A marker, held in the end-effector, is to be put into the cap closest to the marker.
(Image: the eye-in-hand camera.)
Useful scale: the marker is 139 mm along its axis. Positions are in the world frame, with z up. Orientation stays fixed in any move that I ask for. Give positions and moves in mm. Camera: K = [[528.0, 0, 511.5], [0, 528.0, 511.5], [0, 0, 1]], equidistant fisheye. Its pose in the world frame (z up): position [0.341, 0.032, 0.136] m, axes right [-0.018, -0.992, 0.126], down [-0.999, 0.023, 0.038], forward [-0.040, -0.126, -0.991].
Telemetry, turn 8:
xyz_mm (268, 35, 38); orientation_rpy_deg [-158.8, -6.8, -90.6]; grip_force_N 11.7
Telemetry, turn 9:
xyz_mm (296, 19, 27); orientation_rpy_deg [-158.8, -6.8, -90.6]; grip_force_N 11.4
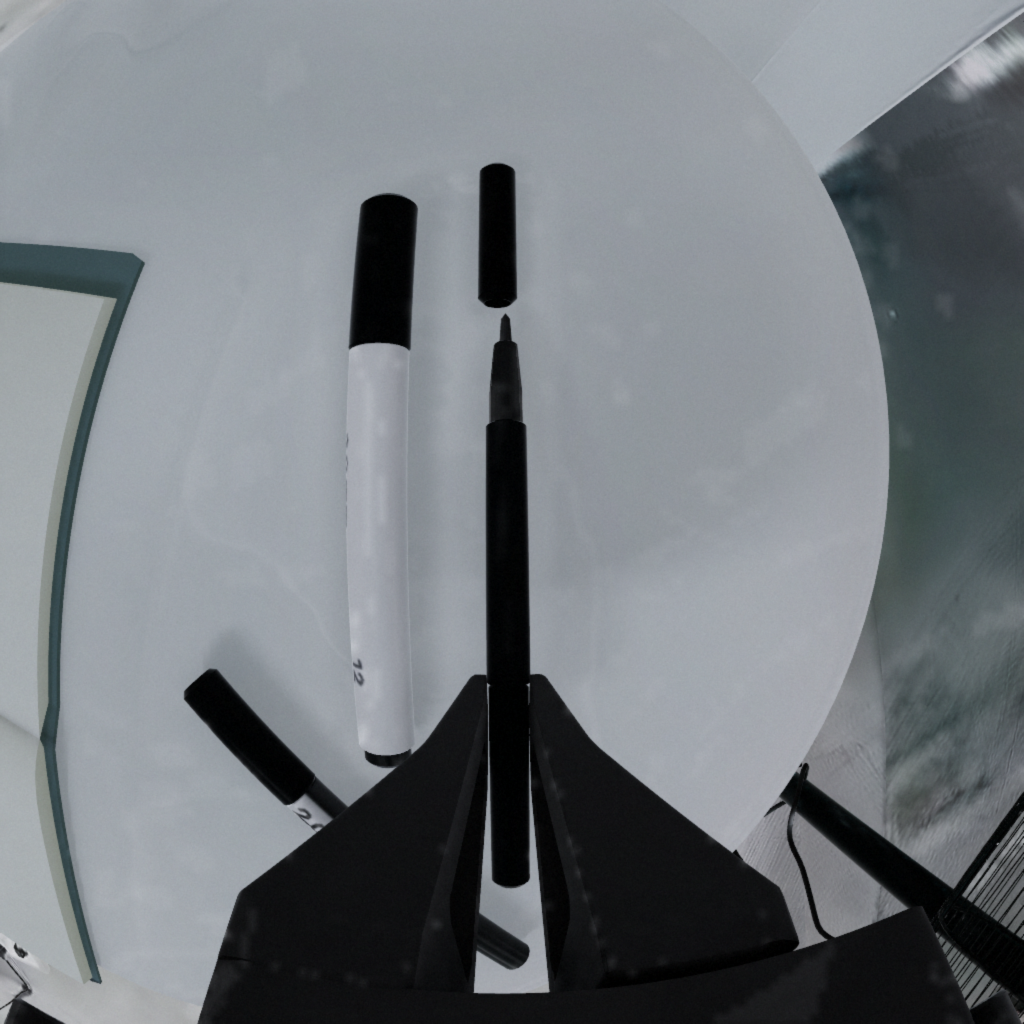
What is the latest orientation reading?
[-158.8, -6.8, -90.6]

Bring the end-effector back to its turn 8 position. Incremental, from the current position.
(-28, 16, 11)
